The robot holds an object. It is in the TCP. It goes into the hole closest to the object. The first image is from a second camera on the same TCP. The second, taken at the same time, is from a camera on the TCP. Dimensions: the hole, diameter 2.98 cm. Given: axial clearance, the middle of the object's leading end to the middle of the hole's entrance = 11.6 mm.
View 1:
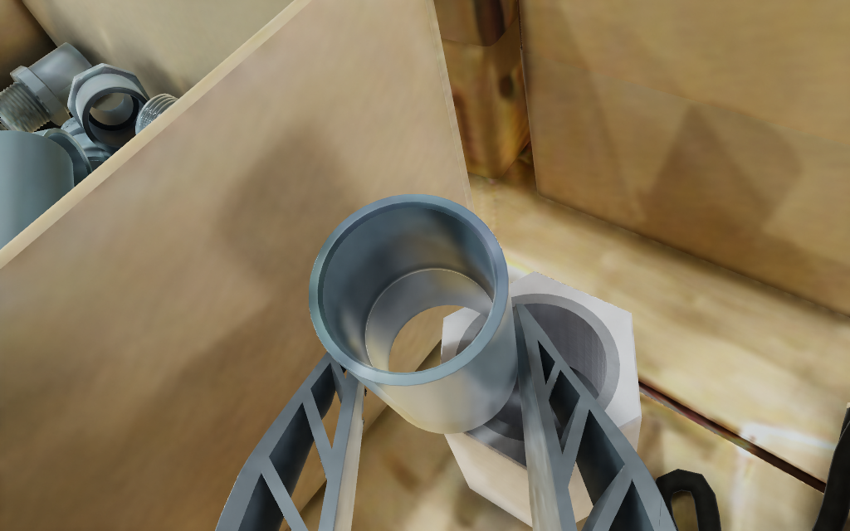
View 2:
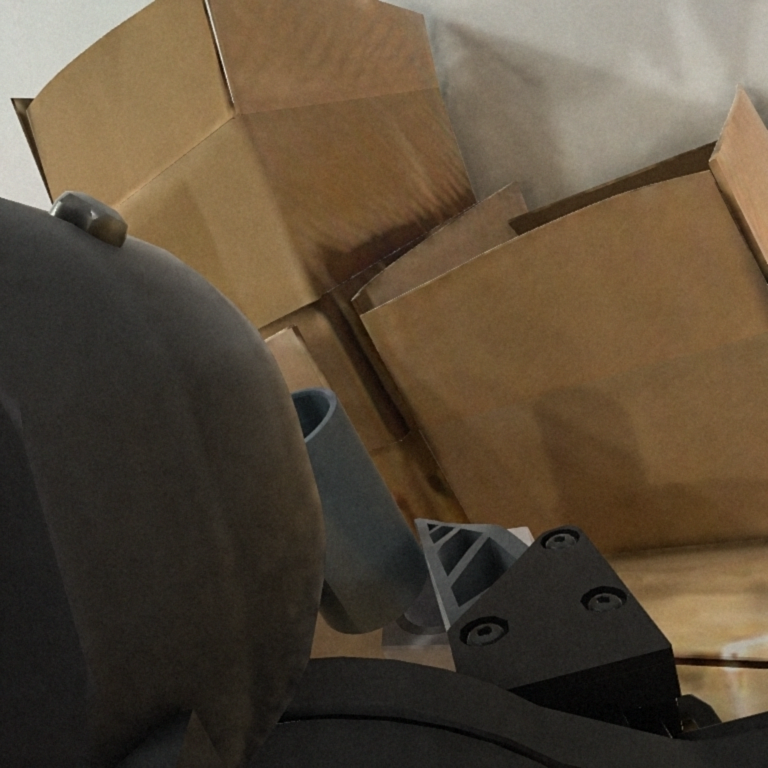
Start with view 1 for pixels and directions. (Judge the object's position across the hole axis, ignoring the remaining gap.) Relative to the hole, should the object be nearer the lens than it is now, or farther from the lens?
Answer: Farther
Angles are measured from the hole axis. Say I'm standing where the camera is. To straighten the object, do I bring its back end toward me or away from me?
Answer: Away
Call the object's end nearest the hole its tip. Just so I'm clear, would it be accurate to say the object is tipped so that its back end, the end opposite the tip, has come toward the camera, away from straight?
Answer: Yes
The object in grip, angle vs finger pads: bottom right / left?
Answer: Right
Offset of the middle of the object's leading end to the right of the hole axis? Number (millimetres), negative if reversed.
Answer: -17.5
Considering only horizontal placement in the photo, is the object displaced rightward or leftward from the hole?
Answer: It's displaced leftward.
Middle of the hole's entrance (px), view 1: (535, 362)
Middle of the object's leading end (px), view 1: (448, 363)
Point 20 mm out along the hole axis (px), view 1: (528, 316)
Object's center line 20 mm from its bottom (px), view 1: (434, 337)
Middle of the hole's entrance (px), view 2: (457, 583)
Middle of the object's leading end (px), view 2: (373, 584)
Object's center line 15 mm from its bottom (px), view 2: (346, 540)
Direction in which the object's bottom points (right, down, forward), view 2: [0.41, 0.81, 0.42]
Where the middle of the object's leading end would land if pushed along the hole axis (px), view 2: (396, 623)
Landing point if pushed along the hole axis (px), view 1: (457, 387)
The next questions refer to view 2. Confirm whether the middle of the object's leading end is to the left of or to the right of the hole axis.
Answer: Left
